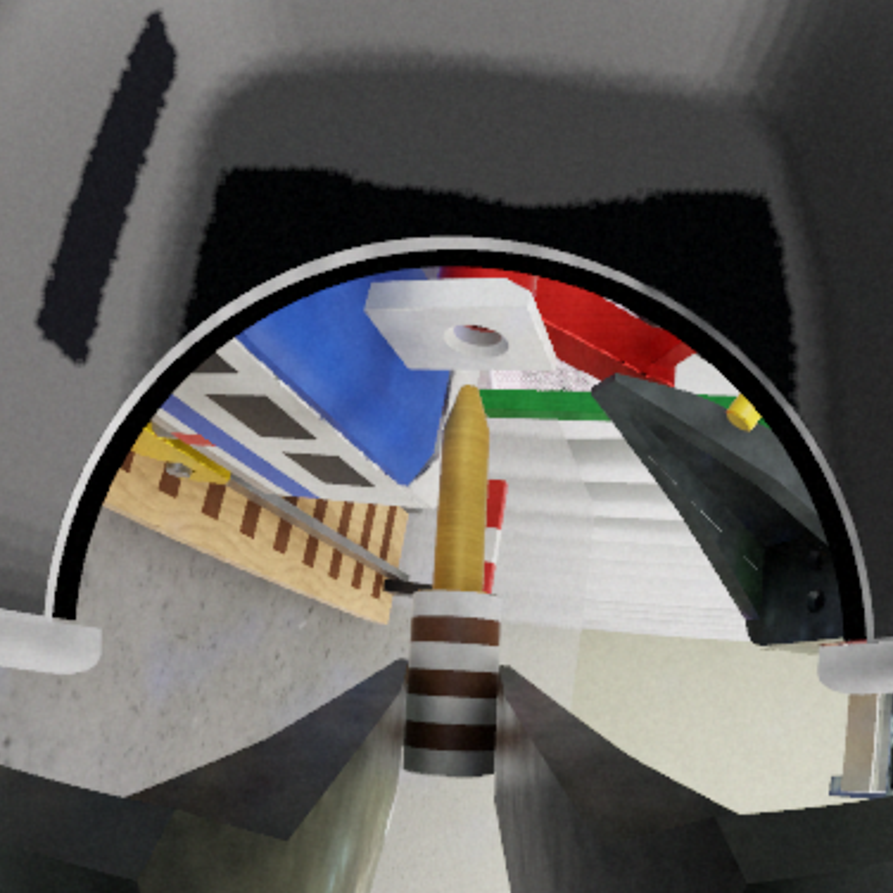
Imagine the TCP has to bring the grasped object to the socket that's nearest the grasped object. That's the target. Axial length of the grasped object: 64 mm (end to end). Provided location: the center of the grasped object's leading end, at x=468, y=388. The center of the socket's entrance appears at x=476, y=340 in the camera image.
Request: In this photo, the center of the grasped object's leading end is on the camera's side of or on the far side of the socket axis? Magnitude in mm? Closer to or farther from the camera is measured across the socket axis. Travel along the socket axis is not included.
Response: Far side, 2.1 mm
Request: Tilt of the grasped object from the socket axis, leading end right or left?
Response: Left
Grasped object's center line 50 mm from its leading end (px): x=452, y=687
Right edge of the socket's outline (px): x=505, y=346
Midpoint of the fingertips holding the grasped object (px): x=448, y=700
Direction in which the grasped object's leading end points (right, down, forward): [0.04, -0.93, 0.37]
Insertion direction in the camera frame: [0.17, -0.91, 0.37]
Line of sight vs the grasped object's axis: 66.1°
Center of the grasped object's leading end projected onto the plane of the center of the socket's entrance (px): x=477, y=346
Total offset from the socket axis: 2.1 mm
